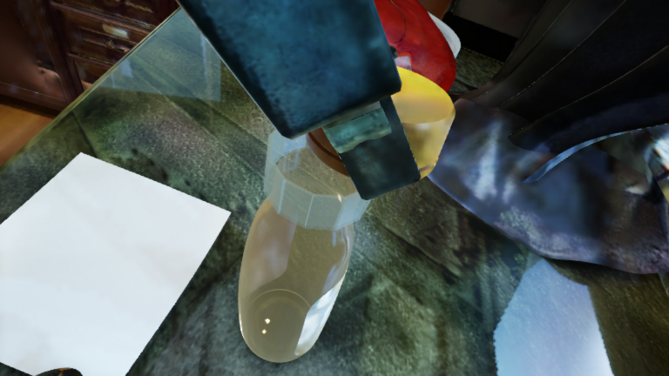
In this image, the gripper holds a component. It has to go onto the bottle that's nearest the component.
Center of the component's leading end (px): [370, 142]
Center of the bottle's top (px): [326, 152]
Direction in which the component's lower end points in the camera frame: [-0.17, 0.77, 0.62]
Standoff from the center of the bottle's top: 7.8 mm
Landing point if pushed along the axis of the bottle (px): [364, 156]

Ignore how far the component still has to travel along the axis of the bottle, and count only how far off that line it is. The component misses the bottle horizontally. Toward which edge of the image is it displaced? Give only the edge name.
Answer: right

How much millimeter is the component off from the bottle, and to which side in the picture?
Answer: 15.1 mm to the right

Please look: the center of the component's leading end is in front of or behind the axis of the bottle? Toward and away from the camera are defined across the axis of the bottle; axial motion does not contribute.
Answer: Behind

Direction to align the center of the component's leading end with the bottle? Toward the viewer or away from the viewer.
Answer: Toward

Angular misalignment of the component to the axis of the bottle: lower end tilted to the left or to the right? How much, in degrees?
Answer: Right, 4.0°

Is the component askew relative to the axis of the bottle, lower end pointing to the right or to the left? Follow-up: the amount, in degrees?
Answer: Right, 4.0°

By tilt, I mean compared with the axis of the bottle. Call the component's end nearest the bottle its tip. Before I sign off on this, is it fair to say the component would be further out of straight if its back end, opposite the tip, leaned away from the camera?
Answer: Yes

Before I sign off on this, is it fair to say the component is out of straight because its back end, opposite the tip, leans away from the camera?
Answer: Yes
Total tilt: 9.9°
